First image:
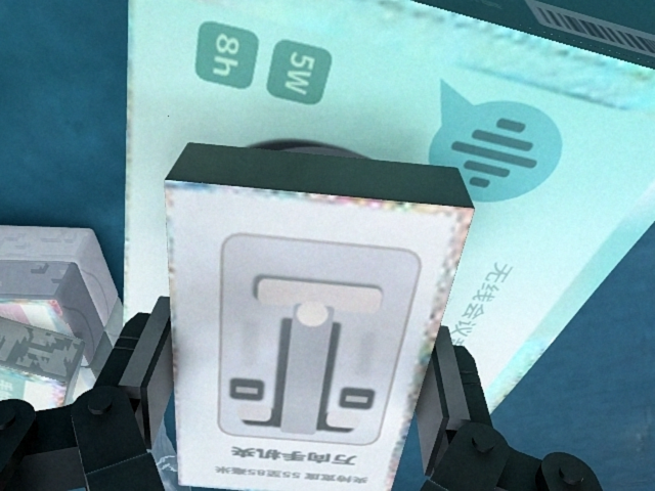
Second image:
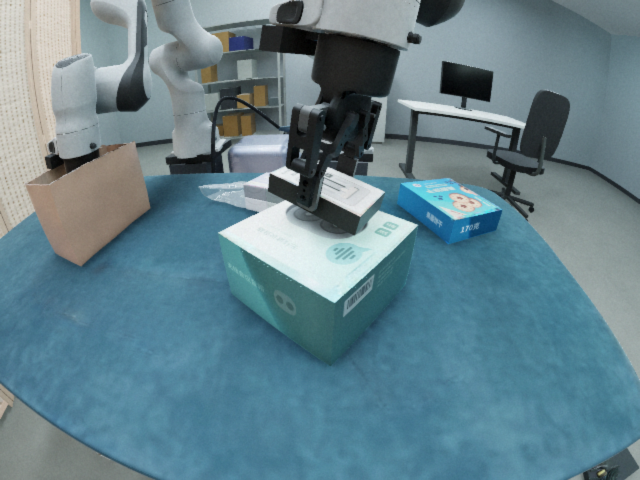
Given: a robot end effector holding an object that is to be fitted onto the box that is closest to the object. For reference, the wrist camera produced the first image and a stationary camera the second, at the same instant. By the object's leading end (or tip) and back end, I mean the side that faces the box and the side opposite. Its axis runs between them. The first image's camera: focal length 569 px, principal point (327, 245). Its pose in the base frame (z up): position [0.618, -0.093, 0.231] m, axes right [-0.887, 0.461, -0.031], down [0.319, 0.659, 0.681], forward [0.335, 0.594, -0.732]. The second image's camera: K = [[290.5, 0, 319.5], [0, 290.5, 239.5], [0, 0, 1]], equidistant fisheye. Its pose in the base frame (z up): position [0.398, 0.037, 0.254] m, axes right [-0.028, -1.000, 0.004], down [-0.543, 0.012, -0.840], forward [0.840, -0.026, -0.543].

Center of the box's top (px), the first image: (370, 255)
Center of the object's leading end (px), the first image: (305, 319)
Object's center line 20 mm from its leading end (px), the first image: (300, 364)
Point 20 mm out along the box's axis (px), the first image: (371, 300)
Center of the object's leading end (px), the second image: (324, 200)
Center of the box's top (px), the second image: (320, 227)
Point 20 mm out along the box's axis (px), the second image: (320, 211)
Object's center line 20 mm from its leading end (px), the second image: (328, 184)
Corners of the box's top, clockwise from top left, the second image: (216, 232), (312, 187), (419, 224), (335, 304)
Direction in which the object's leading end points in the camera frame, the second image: [-0.18, 0.78, 0.61]
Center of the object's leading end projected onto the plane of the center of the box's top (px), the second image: (324, 218)
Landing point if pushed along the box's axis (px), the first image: (309, 264)

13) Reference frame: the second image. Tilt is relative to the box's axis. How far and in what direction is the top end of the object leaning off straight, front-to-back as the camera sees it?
5.0° toward the camera

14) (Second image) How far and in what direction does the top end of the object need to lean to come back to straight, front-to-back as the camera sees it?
5.0° away from the camera

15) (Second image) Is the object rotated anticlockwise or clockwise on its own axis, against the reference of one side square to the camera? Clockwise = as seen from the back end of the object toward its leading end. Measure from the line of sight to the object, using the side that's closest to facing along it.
Clockwise

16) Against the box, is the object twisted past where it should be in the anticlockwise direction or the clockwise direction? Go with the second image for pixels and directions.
anticlockwise

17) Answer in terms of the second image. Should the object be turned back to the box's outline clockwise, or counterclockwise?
clockwise

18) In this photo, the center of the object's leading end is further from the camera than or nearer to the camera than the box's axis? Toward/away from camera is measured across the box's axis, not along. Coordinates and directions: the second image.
Further
